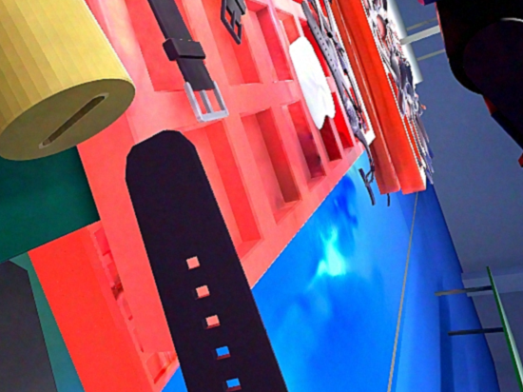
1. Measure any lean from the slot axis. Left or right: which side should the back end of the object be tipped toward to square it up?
Right

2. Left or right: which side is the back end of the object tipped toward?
Left

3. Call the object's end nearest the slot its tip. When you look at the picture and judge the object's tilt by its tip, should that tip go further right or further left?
The tip should go further left.

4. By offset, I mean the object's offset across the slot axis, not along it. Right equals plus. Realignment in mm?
-14 mm

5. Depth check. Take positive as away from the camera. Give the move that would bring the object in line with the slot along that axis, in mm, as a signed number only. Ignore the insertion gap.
+6

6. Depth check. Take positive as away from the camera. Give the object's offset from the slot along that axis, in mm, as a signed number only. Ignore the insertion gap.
-6

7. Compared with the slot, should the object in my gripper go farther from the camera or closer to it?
It should go farther from the camera.
